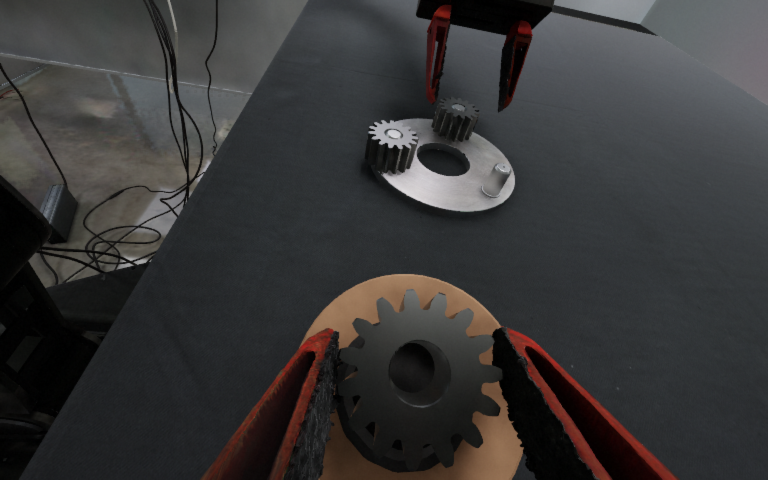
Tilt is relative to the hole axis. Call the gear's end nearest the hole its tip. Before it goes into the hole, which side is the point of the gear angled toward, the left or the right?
It's angled toward the left.

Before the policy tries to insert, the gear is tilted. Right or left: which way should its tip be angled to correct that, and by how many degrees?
Right, 7 degrees

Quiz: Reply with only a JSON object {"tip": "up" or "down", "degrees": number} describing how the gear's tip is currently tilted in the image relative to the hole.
{"tip": "up", "degrees": 4}

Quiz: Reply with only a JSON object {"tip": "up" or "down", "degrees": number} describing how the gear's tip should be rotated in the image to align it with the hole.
{"tip": "down", "degrees": 4}

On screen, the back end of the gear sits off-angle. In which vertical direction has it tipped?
Down

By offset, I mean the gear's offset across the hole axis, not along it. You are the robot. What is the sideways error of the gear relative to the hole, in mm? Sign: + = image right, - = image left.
+3.6 mm

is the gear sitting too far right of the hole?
yes

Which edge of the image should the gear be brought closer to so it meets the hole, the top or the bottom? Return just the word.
bottom
